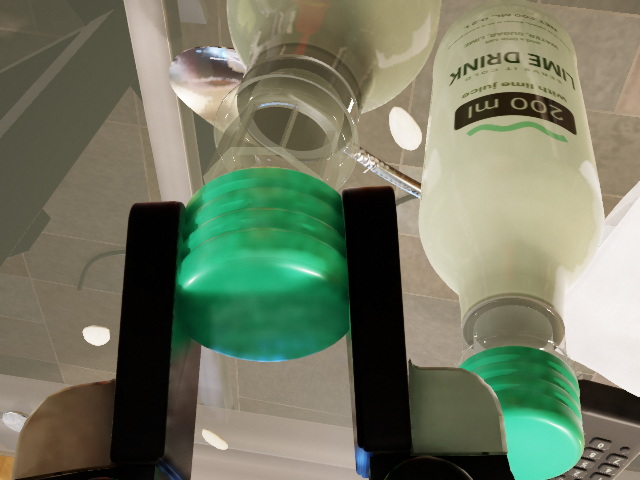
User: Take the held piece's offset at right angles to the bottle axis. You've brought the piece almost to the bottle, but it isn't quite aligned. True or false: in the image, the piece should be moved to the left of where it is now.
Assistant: True
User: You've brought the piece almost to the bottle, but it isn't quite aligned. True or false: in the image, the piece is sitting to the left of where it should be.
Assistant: False
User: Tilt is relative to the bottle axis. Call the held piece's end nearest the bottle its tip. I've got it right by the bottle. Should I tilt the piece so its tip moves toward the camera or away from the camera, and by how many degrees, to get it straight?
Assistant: Tip away from the camera, 4°
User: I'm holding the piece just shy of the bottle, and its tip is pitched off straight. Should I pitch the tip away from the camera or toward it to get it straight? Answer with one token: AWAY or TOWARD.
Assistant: AWAY
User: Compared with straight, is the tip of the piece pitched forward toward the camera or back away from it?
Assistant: The tip is pitched forward toward the camera.
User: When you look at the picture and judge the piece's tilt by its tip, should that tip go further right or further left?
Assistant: The tip should go further right.
